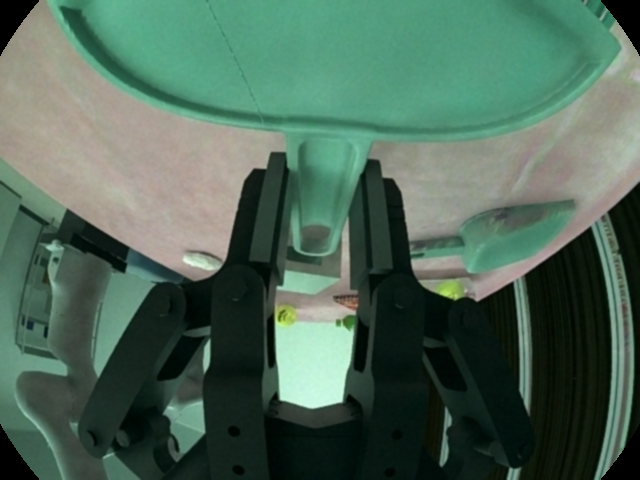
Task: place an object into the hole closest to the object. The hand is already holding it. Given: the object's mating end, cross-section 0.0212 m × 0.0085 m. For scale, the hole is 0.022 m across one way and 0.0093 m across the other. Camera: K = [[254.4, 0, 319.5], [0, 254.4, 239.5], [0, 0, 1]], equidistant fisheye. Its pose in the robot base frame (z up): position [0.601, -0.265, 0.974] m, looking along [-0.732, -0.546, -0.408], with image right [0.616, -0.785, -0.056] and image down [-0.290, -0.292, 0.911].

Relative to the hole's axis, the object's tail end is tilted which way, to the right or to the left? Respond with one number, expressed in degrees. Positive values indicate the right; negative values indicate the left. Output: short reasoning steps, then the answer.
Leading end at [314, 248]
50 mm back along its center line: [321, 194]
If it were straight, that would be at [357, 201]
The difference has a component of 34.7 px to the left
At about 2.65 px/mm, that's 34.7 / 2.65 = 13.1 mm
Its tail end leans asin(13.1 / 50) = 15° that way, so its leading end points to the right
Final answer: -15

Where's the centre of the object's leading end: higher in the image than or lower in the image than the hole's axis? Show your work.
Leading end at [314, 248], hole at [304, 255]
Gap along the axis ≈ 20.3 mm
Pushed straight in, it lands at [303, 260]
Its miss has a component of 4.8 px toward the bottom of the picture
Scale that way ≈ 1.58 px/mm
Offset = 4.8 / 1.58 = 3.0 mm
Final answer: lower

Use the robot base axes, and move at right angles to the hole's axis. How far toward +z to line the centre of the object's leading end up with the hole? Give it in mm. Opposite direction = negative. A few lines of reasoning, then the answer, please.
Move to the right ≈ 0.5 mm, along [0.32, -0.94, -0.06]
Move toward the bottom of the picture ≈ -3.1 mm, along [0.02, -0.06, 1.00]
z: 0.5 × -0.06 + -3.1 × 1.0 = -3.1 mm
Final answer: -3.1

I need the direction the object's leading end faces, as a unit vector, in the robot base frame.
[-0.83, -0.56, 0.01]

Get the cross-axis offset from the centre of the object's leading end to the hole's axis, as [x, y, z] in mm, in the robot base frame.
[0.1, -0.3, -3.1]

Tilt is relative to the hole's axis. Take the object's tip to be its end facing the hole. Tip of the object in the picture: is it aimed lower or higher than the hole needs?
lower

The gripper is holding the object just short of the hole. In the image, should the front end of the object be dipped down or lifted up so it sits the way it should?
up

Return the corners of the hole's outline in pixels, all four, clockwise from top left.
[287, 245], [322, 251], [321, 265], [286, 260]

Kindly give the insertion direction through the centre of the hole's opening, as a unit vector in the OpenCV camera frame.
[-0.33, 0.37, 0.87]

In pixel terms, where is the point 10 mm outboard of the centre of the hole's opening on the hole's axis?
[309, 250]

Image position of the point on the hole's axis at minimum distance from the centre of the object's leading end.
[315, 243]
